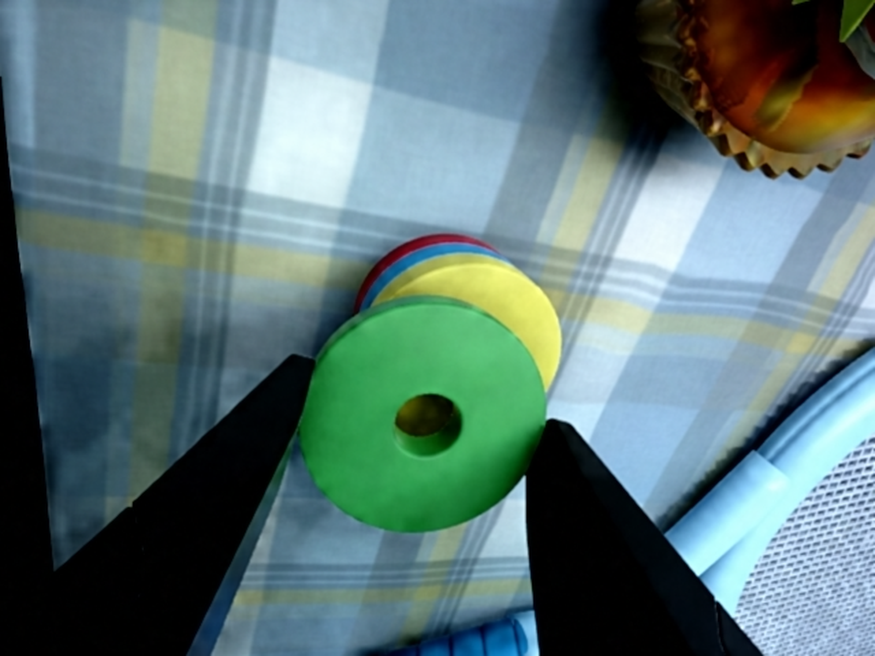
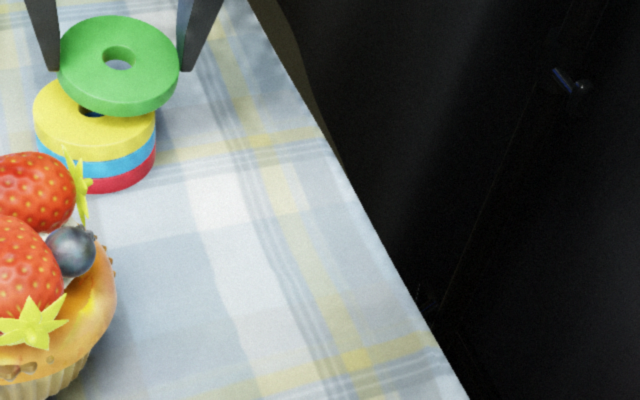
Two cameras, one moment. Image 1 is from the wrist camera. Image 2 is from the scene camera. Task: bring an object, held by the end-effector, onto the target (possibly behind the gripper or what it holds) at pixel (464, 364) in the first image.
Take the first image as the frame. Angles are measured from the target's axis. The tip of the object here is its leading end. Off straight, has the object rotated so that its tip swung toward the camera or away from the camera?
Away from the camera
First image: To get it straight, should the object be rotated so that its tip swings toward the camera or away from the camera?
Toward the camera
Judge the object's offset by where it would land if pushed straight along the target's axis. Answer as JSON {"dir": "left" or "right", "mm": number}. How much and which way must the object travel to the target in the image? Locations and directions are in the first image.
{"dir": "right", "mm": 11.2}
